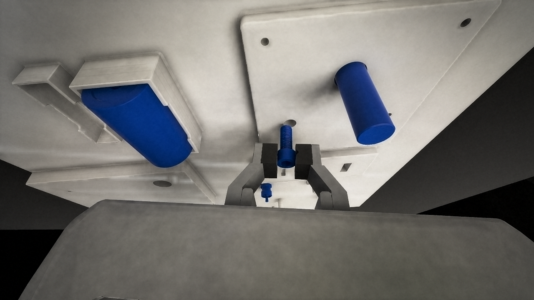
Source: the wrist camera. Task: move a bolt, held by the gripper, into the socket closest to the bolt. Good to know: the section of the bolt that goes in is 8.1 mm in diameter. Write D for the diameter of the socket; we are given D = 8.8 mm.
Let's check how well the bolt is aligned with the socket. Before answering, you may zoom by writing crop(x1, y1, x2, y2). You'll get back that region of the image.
crop(230, 100, 330, 200)
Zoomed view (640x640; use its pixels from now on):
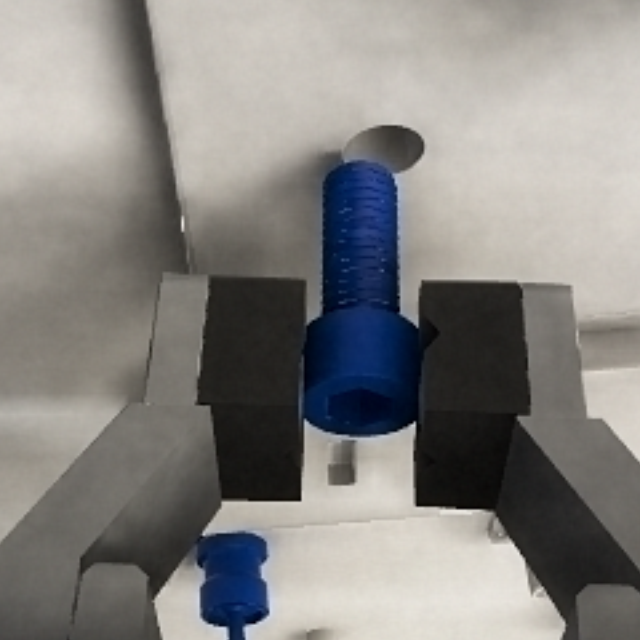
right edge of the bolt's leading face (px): (397, 181)
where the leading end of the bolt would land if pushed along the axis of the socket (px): (356, 158)
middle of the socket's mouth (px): (383, 152)
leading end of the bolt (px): (360, 184)
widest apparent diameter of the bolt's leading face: 74 px
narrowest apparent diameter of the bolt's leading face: 46 px

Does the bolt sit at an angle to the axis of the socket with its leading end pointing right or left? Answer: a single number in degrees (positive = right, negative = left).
6
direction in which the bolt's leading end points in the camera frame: [0.05, -0.84, 0.54]
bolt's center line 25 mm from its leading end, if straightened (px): (386, 382)
